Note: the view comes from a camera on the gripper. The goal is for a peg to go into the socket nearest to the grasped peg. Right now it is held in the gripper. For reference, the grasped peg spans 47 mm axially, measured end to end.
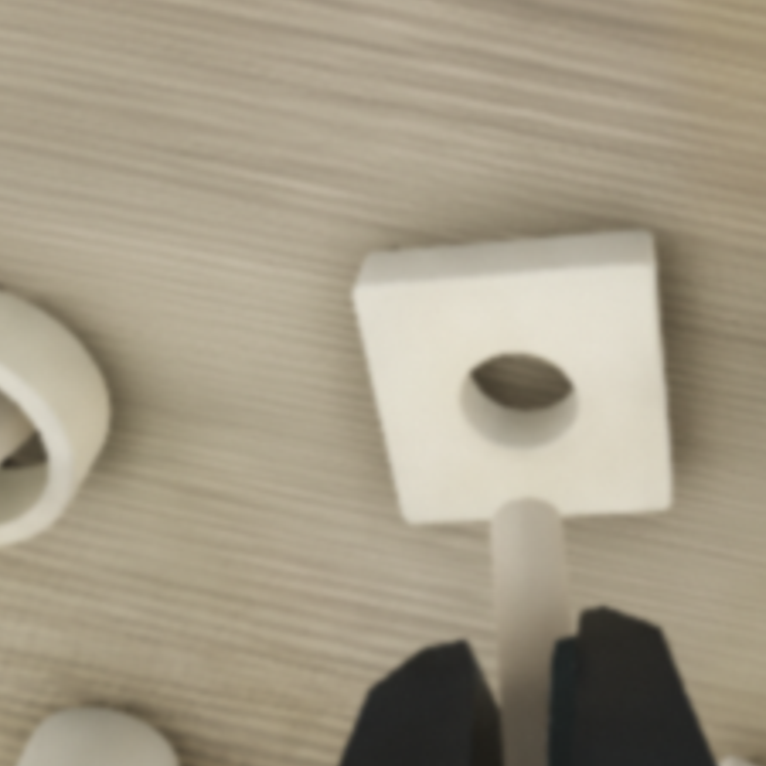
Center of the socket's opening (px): (518, 404)
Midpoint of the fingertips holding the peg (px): (539, 692)
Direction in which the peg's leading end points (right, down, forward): [-0.08, -0.66, 0.75]
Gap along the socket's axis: 32.2 mm
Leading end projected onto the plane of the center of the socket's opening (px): (544, 371)
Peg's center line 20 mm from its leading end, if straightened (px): (510, 636)
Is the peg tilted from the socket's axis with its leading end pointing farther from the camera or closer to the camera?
Closer
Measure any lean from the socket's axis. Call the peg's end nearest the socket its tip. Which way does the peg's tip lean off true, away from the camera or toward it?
Toward
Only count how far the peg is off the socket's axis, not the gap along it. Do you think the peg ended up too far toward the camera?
Yes
